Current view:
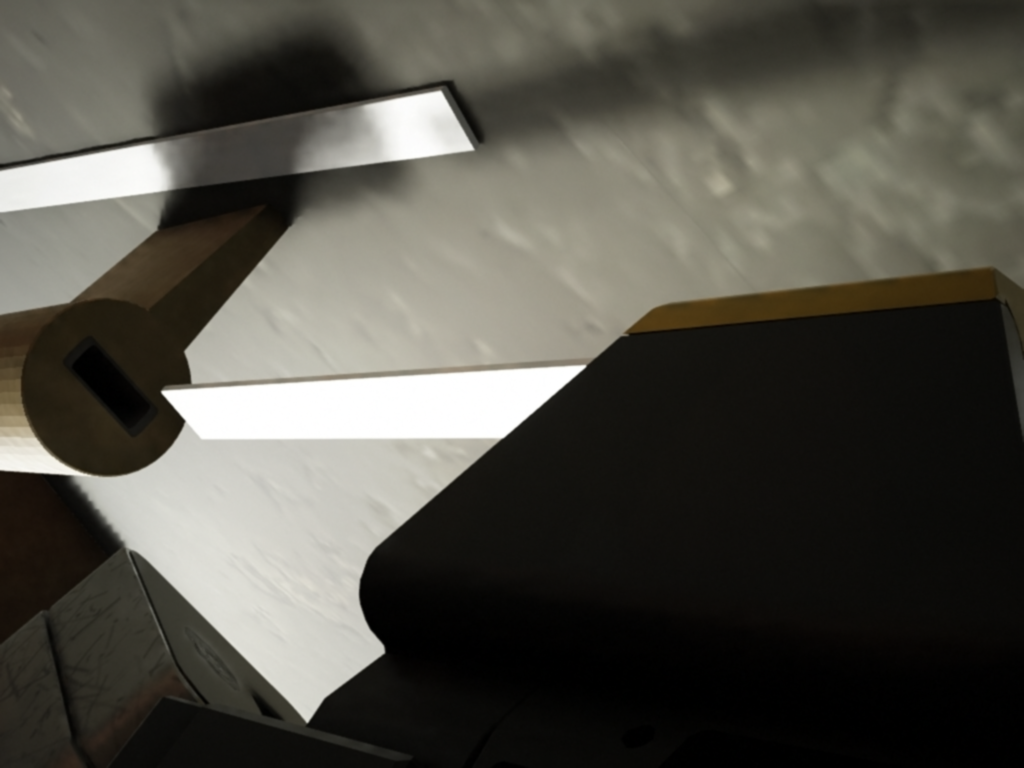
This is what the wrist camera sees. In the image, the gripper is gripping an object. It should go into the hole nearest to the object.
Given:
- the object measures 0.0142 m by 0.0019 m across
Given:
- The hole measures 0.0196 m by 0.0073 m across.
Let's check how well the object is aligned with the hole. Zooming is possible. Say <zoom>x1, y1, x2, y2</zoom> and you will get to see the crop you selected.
<zoom>0, 220, 300, 520</zoom>
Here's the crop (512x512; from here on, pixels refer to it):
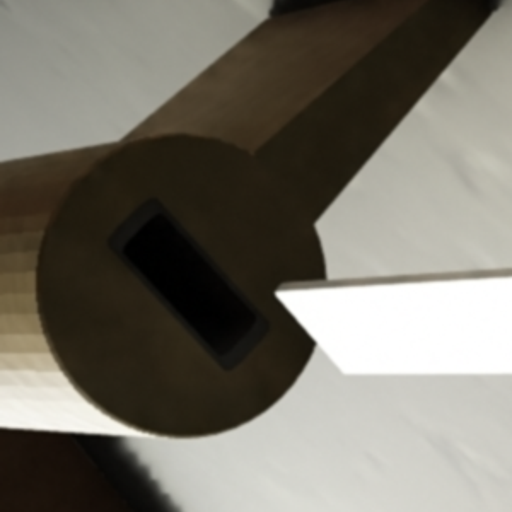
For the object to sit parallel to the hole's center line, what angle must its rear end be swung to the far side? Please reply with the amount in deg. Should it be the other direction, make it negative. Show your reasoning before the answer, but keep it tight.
If it were straight, the object would be seen about 29° from end-on
It's seen about 30° from end-on
Its rear end leans 30 - 29 = 1° to the far side, so its leading end points to the near side
Final answer: -1
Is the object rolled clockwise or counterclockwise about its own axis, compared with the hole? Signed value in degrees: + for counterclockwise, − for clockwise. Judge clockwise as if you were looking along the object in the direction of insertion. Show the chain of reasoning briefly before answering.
Across its leading end, its midline runs from (279, 286) to (351, 369)
Matched to the hole, that would run from (278, 287) to (351, 369)
So it's rolled about 1° clockwise
Final answer: -1
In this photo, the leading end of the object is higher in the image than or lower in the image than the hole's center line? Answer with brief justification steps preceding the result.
Leading end at (315, 328), hole at (191, 285)
Gap along the axis ≈ 21.0 mm
Pushed straight in, it lands at (235, 329)
Its miss has a component of 46.1 px toward the bottom of the picture
Scale that way ≈ 7.7 px/mm
Offset = 46.1 / 7.7 = 6.0 mm
Final answer: Lower
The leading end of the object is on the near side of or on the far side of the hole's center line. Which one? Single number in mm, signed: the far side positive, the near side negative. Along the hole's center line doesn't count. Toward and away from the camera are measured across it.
5.9
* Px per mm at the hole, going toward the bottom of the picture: 7.8
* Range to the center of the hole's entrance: 28.0 cm
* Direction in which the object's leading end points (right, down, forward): [-0.70, 0.03, 0.71]
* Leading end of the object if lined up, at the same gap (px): (269, 281)
